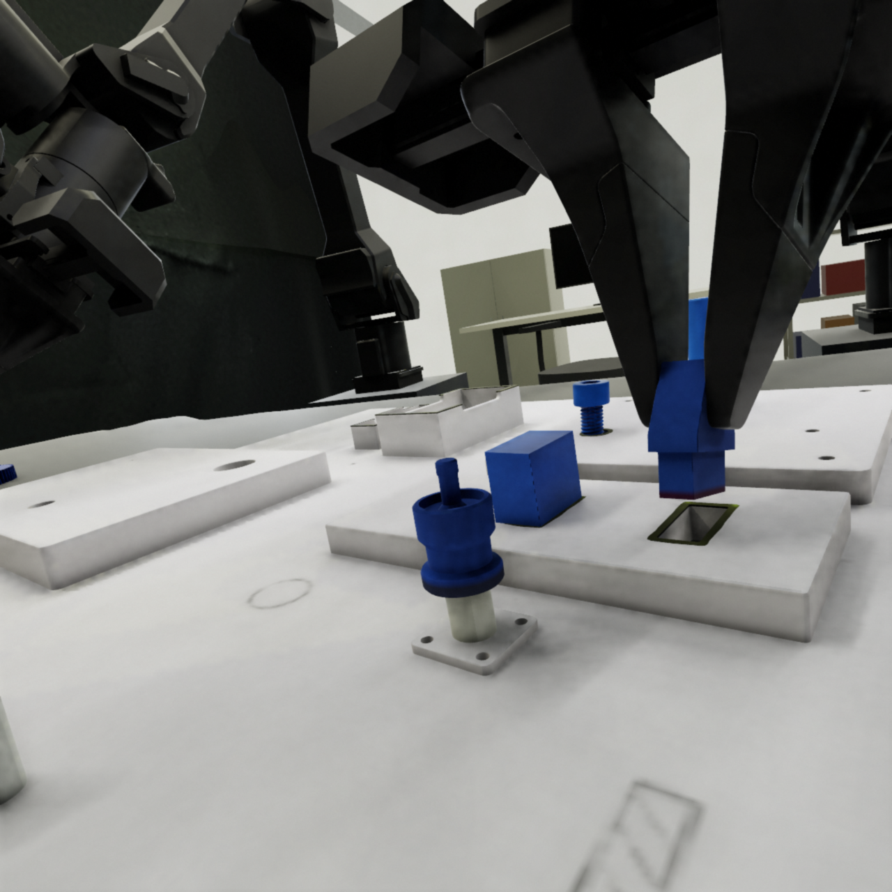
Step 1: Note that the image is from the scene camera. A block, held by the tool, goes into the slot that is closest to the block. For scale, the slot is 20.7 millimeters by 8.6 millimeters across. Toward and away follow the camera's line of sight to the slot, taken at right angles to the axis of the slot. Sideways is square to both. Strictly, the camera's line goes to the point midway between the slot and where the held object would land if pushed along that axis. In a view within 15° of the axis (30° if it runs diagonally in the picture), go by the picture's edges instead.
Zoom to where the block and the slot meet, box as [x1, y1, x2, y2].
[560, 350, 850, 640]
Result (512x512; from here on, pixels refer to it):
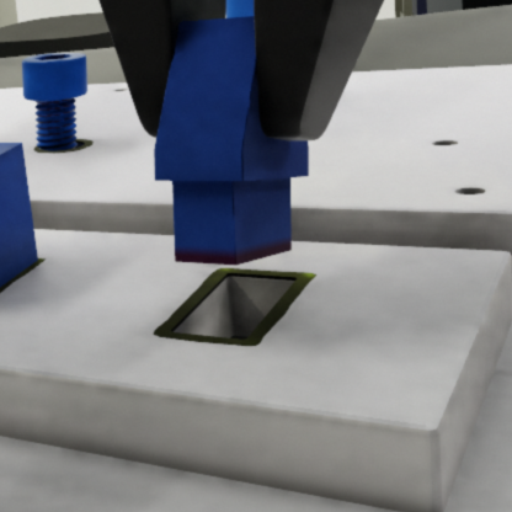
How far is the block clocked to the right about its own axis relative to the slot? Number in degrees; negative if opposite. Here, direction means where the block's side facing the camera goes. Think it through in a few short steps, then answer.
Across its leading end, its midline runs from (205,254) to (265,258)
Matched to the slot, that would run from (204,254) to (265,258)
So it's rolled about 1° to the left
=> -1
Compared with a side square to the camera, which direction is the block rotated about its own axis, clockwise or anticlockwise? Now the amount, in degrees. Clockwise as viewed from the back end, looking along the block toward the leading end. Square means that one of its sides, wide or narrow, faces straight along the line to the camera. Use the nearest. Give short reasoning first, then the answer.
Across its leading end, its midline runs from (205,254) to (265,258)
Square to the camera, that would run from (203,255) to (266,257)
So it's rolled about 19° clockwise
=> clockwise, 19°
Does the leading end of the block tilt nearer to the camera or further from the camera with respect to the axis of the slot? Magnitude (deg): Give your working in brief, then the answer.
If it were straight, the block would be seen about 72° from end-on
It's seen about 84° from end-on
Its back end leans 84 - 72 = 12° further from the camera, so its leading end points nearer to the camera
=> nearer, 12°
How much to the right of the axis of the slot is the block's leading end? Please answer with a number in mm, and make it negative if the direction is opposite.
0.3
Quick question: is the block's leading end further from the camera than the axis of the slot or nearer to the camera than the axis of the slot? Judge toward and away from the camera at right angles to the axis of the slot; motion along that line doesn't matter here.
nearer
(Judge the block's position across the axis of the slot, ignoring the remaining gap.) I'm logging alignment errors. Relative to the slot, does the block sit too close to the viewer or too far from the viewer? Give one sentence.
It sits too close to the viewer.
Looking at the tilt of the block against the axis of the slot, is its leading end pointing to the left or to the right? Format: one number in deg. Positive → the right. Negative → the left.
-4
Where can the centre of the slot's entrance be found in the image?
(235,303)
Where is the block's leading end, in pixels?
(234,256)
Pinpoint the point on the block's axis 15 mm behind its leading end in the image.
(233,123)
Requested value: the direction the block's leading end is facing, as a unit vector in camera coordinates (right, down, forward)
[0.02, 1.00, 0.03]
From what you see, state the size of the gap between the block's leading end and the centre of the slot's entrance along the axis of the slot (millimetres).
7.4 mm
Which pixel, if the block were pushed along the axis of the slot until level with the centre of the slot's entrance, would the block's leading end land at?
(239,317)
